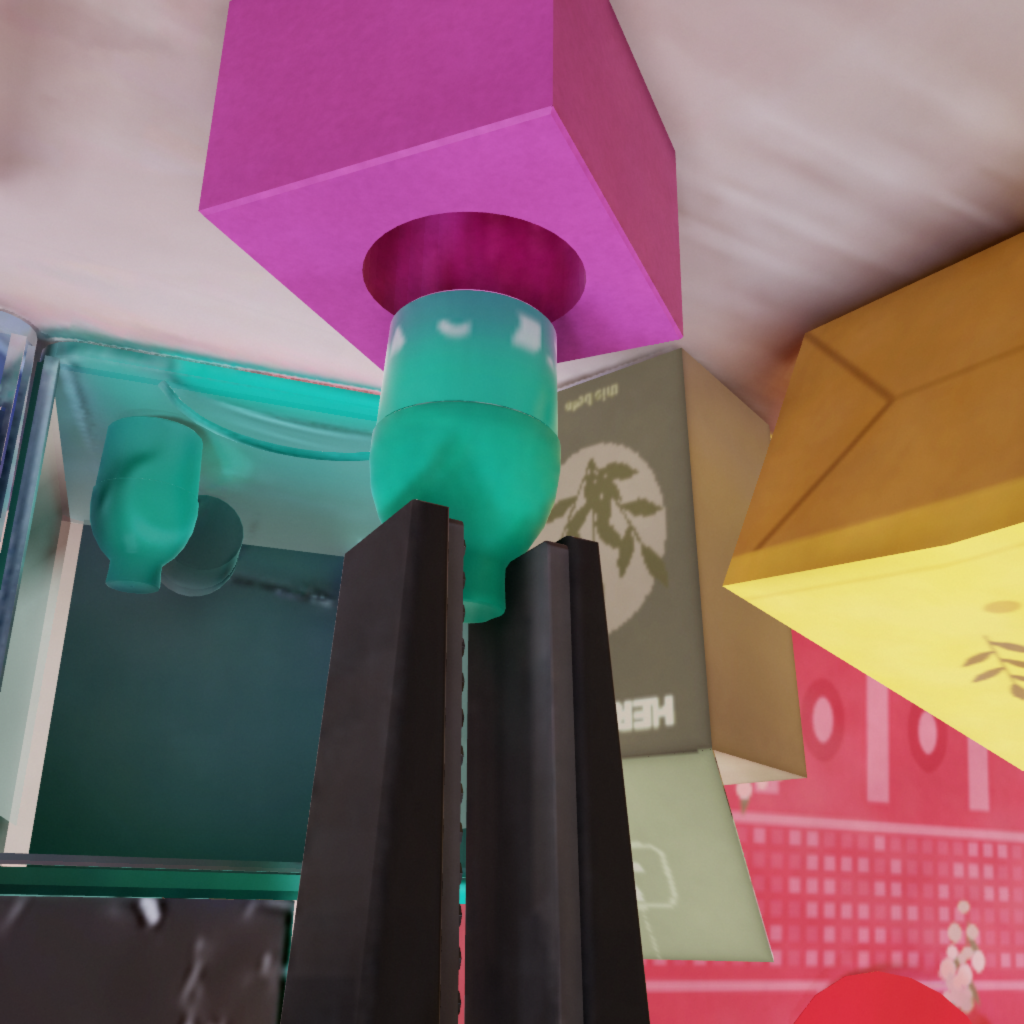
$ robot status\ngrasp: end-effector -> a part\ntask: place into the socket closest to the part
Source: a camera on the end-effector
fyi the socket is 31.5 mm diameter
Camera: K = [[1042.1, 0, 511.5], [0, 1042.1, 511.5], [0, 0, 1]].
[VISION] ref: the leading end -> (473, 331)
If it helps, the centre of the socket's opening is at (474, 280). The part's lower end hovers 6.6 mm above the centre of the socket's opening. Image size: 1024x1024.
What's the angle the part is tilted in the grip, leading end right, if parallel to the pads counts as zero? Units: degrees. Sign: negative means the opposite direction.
0
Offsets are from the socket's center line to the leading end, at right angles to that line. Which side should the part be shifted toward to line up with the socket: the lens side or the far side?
the lens side
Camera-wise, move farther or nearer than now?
Nearer
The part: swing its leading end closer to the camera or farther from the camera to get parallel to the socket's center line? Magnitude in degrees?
0 degrees
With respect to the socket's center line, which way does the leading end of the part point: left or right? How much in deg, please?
Right, 1 degree
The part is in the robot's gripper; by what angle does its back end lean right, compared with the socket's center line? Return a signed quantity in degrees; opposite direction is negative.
-1
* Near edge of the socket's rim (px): (477, 211)
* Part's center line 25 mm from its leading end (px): (463, 495)
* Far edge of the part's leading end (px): (472, 371)
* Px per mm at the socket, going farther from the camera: 3.9
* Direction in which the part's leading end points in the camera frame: [0.04, -0.94, 0.35]
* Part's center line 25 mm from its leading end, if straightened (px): (467, 495)
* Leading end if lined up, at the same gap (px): (473, 321)
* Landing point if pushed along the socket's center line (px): (475, 291)
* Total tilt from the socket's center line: 1 degree
